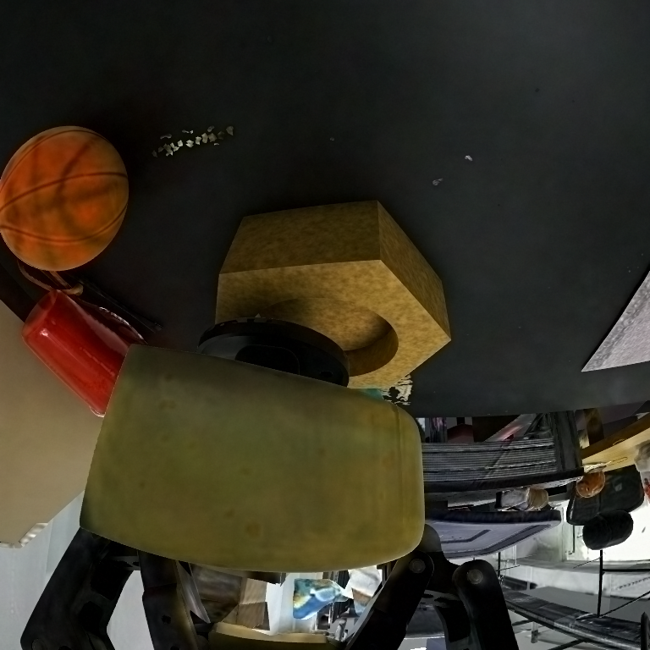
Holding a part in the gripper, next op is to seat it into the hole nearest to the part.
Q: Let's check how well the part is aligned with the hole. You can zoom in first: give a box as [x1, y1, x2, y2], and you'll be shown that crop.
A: [110, 230, 480, 600]
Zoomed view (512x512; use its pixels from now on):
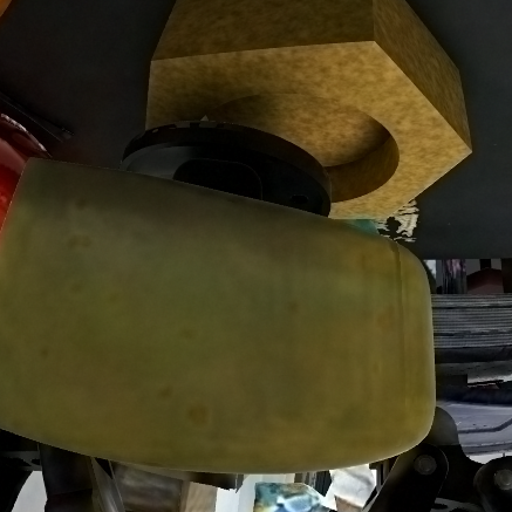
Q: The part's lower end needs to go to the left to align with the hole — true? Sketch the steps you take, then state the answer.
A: Leading end at (225, 182), hole at (295, 159)
Gap along the axis ≈ 13.1 mm
Pushed straight in, it lands at (232, 149)
Its miss has a component of 63.8 px to the left
Scale that way ≈ 2.91 px/mm
Offset = 63.8 / 2.91 = 21.9 mm
Answer: no
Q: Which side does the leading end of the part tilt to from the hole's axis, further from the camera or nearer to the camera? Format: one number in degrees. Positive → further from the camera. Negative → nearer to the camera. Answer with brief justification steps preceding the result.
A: If it were straight, the part would be seen about 64° from end-on
It's seen about 63° from end-on
Its back end leans 64 - 63 = 1° nearer to the camera, so its leading end points further from the camera
Answer: +1
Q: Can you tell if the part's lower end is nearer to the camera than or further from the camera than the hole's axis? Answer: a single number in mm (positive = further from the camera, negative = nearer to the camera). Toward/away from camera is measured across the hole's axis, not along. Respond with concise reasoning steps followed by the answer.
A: Leading end at (225, 182), hole at (295, 159)
Gap along the axis ≈ 13.1 mm
Pushed straight in, it lands at (232, 149)
Its miss has a component of 0.8 px nearer to the camera
Scale that way ≈ 1.49 px/mm
Offset = 0.8 / 1.49 = 0.5 mm
Answer: -0.5
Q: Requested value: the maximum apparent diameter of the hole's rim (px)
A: 207
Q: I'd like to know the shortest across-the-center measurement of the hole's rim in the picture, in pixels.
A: 109
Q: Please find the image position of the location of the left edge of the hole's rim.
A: (193, 143)
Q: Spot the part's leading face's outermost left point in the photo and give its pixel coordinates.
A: (125, 167)
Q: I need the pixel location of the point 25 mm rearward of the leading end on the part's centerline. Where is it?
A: (214, 254)
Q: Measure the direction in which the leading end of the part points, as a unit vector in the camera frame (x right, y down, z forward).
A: [0.07, -0.82, 0.57]
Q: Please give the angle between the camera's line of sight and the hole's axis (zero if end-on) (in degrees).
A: 59
